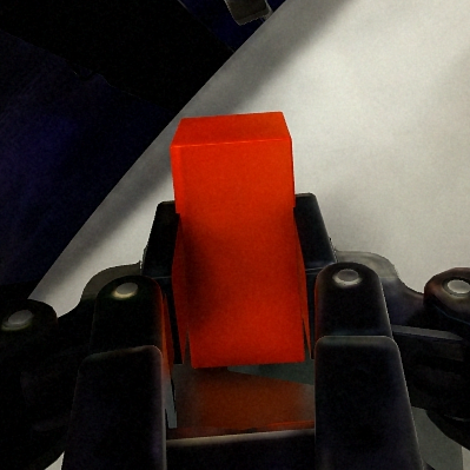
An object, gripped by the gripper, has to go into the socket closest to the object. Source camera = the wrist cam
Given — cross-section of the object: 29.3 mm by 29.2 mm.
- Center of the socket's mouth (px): [294, 341]
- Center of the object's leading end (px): [247, 332]
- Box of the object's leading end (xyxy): [191, 301, 305, 369]
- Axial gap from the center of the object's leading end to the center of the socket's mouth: 1.7 mm
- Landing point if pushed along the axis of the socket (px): [247, 337]
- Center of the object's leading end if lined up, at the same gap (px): [294, 336]
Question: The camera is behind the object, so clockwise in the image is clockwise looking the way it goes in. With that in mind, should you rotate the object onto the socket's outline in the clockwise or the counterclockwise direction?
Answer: Rotate it in the clockwise direction.
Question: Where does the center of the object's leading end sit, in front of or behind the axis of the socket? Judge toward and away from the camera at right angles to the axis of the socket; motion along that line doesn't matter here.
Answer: Behind
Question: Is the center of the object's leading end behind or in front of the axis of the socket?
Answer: Behind
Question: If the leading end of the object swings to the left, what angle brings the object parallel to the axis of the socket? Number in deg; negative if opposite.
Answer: 1
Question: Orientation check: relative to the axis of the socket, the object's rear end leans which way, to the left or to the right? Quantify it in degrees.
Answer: 1° left
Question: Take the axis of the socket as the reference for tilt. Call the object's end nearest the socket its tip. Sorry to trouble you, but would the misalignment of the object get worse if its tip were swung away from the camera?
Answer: No
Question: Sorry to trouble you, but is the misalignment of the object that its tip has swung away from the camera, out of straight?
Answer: No
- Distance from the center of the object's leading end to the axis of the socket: 13.1 mm
